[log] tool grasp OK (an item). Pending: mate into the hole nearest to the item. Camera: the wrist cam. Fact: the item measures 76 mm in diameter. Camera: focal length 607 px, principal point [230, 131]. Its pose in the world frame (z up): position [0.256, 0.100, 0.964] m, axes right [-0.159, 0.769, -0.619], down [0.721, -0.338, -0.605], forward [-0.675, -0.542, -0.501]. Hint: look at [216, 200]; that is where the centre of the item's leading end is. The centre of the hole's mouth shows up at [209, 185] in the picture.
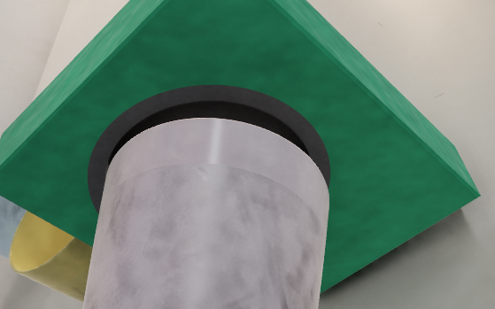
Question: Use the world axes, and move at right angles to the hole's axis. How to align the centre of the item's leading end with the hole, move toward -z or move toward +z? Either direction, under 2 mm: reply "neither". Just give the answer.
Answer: -z
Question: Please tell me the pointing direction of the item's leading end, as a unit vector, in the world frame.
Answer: [-1.00, -0.10, -0.01]
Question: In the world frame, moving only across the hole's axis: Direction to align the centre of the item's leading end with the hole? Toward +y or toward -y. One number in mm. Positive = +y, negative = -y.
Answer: -9.3
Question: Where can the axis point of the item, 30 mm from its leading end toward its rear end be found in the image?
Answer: [205, 275]
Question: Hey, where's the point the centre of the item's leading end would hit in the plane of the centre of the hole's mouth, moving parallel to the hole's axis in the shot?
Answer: [215, 160]
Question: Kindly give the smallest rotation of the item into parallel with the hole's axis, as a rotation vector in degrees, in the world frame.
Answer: [0, 1, 9]
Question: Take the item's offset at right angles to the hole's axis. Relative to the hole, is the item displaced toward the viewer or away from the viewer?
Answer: Toward the viewer
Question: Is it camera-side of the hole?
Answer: Yes.
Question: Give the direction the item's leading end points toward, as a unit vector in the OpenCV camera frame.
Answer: [0.09, -0.68, 0.73]
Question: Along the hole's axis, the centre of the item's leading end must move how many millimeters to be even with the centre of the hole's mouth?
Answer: 20.9 mm
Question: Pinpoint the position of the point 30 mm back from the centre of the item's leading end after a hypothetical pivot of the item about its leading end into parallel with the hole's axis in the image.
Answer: [218, 270]
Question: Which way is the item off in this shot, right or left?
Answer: It's off to the right.
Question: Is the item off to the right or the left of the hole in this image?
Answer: The right
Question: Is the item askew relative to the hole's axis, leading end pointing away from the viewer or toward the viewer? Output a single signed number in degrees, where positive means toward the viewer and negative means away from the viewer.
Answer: 5
